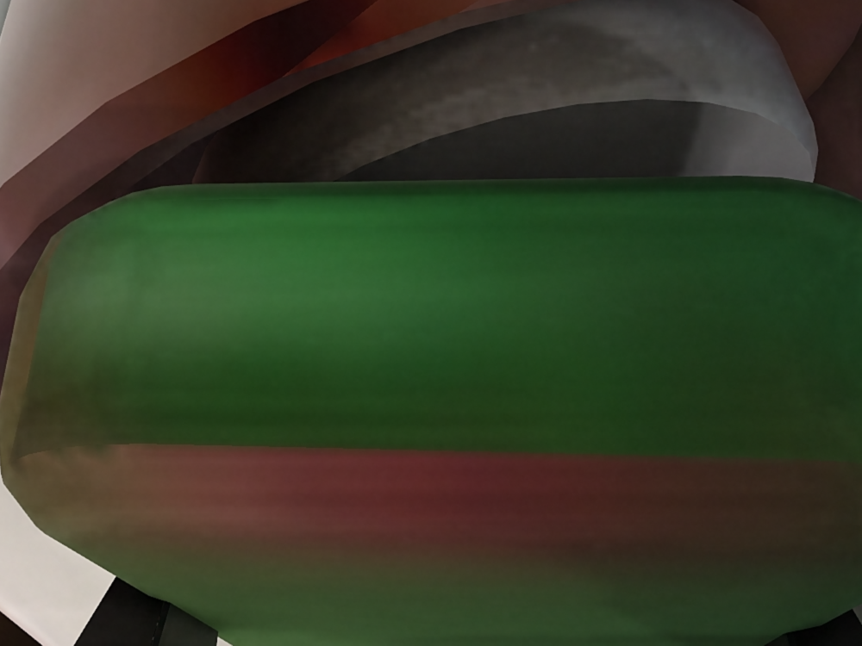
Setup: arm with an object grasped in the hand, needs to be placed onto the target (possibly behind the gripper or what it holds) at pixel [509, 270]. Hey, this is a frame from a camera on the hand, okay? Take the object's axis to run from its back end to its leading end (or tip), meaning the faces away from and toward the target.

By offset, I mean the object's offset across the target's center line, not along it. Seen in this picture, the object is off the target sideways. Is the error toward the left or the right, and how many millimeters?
Toward the left, 5.6 mm
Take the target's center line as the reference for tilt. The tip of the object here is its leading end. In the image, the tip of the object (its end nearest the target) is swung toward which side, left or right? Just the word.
right
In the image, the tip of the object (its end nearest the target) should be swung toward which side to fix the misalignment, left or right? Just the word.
left
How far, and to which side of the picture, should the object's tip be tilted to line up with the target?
13° to the left
